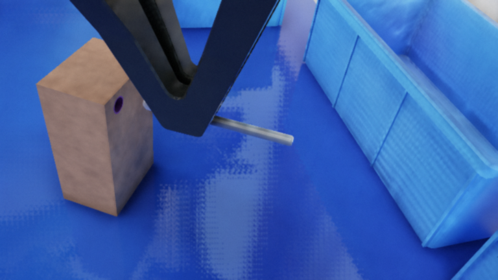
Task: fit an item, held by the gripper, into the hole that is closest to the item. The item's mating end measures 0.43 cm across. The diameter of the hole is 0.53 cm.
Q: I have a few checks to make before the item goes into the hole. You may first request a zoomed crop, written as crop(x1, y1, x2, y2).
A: crop(70, 10, 250, 190)
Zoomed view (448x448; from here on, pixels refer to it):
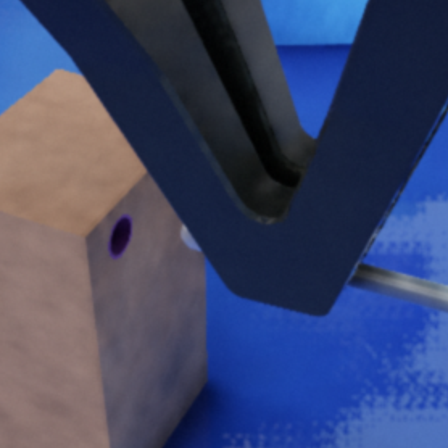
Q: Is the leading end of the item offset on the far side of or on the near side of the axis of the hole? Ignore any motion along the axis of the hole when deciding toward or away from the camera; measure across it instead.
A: near side
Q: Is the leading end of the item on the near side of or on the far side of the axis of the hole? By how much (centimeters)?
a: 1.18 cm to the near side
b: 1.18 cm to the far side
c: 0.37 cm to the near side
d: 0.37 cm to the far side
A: c
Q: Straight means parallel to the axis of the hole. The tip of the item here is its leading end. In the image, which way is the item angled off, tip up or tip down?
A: Tip down
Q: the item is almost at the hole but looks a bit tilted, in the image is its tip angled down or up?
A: its tip is angled down.
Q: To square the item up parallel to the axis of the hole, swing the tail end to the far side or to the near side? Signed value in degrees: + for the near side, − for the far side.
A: -3
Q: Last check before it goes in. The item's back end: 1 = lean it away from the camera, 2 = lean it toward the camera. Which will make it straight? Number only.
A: 1
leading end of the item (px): [184, 229]
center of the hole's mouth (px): [120, 236]
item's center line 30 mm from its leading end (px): [409, 289]
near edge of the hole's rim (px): [112, 234]
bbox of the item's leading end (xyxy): [176, 212, 192, 245]
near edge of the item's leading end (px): [177, 226]
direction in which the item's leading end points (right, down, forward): [-0.95, -0.26, 0.18]
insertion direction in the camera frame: [-0.95, -0.29, 0.12]
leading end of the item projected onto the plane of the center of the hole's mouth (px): [116, 208]
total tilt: 4 degrees
